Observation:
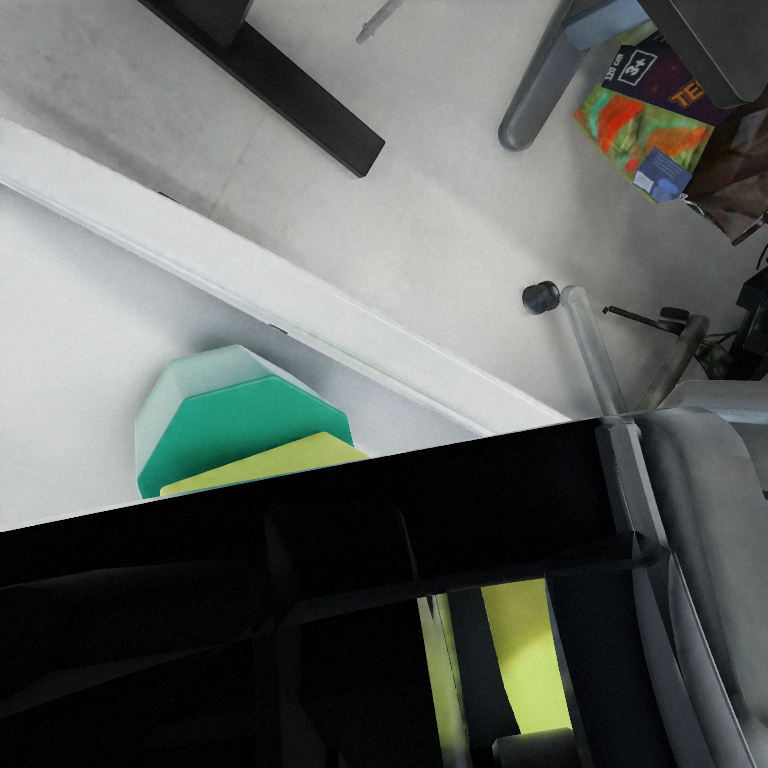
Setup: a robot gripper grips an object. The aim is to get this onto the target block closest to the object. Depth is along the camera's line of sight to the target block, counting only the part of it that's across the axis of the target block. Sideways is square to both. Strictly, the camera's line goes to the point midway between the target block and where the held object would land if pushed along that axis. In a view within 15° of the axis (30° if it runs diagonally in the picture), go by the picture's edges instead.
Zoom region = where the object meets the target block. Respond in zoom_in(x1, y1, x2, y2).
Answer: zoom_in(60, 230, 490, 660)
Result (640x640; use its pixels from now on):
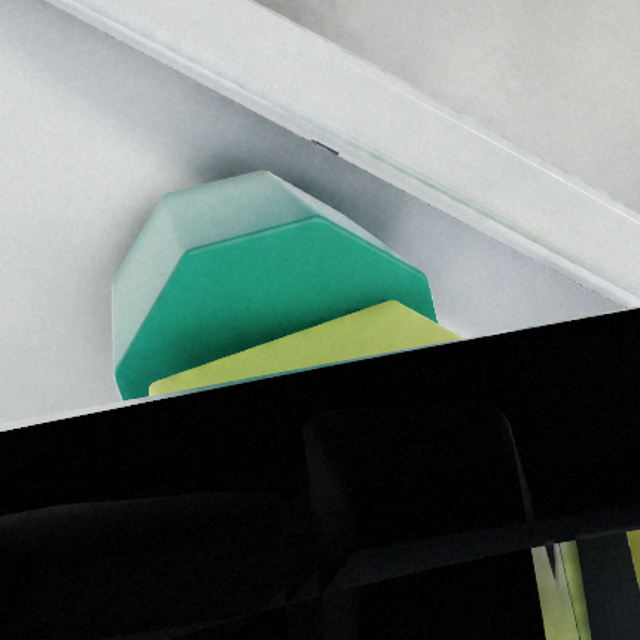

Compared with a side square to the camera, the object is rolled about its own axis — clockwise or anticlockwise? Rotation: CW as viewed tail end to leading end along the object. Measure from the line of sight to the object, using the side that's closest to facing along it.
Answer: Clockwise

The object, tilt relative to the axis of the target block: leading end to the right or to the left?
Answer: Left

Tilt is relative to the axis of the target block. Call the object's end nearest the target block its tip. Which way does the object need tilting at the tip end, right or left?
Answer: Right

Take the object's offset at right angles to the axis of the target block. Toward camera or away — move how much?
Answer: 6.9 mm toward the camera.

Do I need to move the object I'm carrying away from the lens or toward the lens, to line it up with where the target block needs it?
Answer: I need to move it toward the lens.
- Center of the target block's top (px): (295, 386)
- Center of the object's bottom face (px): (305, 452)
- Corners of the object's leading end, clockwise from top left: (144, 382), (394, 295), (434, 508), (212, 617)
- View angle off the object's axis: 32°
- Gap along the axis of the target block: 2.6 mm
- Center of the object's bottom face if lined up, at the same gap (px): (299, 394)
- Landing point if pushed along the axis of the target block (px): (301, 443)
